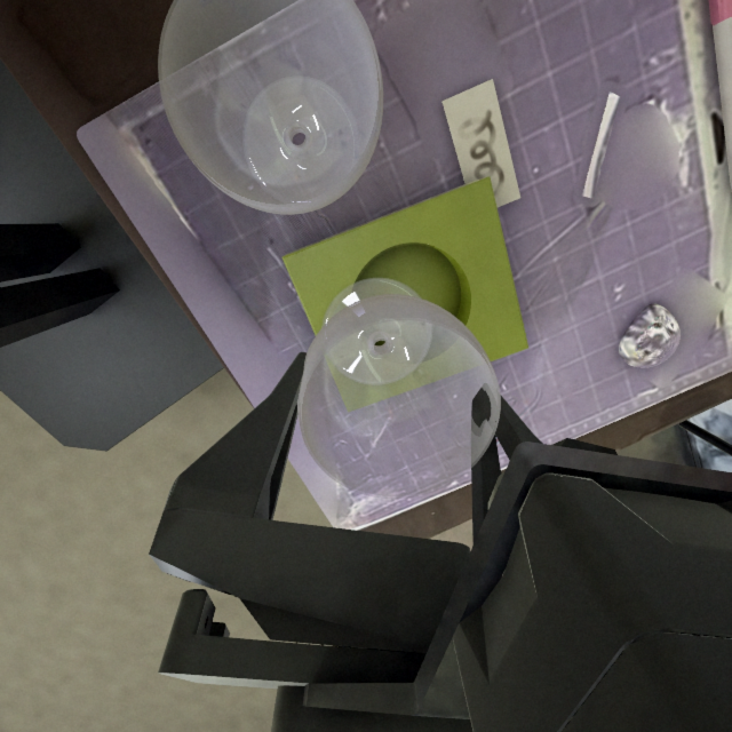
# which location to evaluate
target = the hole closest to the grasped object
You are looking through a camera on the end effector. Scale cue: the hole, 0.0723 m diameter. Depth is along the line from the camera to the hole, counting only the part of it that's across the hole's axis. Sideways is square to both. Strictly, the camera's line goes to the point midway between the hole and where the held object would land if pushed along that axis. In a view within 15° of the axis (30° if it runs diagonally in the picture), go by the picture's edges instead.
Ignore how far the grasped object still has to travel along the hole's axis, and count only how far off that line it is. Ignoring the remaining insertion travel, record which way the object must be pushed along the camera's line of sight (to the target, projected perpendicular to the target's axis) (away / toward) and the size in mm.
Toward, 5.0 mm
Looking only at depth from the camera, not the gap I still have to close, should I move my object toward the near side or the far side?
Toward the near side.
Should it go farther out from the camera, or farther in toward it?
Farther in toward the camera, 5.0 mm.
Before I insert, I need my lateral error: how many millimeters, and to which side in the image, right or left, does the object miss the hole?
25.1 mm, left
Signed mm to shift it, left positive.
-25.1 mm
